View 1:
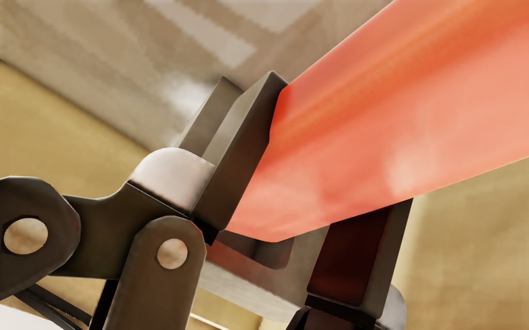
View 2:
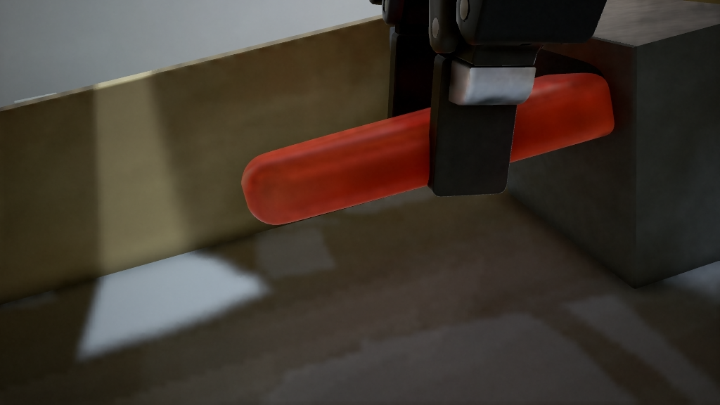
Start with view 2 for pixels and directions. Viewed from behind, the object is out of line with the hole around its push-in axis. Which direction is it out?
Counterclockwise
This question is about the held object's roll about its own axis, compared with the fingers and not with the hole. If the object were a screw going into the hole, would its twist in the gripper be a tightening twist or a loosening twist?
It would be a loosening twist of 12.5 degrees.
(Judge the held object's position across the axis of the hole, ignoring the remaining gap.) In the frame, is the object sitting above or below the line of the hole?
Below
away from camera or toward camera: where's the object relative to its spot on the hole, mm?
toward camera, 3.5 mm
